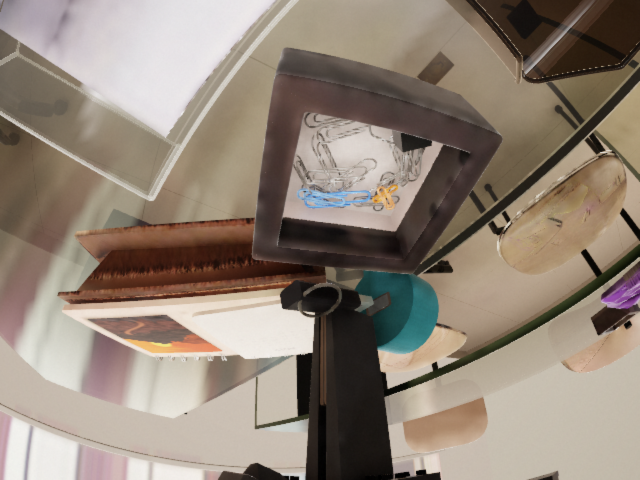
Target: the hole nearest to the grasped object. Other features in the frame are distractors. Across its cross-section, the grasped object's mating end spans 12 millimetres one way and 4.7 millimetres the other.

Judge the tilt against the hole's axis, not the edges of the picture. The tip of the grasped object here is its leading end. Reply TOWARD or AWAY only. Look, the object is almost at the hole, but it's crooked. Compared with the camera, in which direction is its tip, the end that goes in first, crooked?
AWAY
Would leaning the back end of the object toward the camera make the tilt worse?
Yes
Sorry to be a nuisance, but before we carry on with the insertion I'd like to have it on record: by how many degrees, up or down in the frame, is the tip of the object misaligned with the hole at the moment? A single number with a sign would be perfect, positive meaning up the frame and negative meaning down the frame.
+9°
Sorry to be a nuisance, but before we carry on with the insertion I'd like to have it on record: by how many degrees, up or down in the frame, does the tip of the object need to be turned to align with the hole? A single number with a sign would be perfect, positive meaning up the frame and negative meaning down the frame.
-9°
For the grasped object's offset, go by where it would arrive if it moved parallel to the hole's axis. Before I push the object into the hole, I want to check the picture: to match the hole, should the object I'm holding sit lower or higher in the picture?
higher
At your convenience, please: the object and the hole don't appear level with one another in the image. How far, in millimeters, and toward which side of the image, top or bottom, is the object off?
Toward the bottom, 2.8 mm
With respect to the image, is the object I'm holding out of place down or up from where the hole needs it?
down
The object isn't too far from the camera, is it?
No, it isn't.
